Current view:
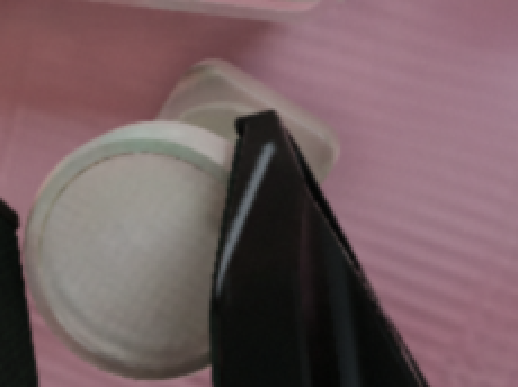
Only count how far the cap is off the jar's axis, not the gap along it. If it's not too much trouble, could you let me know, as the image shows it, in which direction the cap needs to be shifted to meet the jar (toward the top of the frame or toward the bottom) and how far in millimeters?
Toward the bottom of the frame, 5.2 mm
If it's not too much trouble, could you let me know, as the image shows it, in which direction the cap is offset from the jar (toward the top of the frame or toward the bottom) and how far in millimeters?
Toward the top of the frame, 5.2 mm
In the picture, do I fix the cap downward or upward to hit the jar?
Fix it downward in the picture.
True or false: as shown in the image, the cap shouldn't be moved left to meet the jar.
False
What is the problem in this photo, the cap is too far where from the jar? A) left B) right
B
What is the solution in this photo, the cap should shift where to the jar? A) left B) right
A
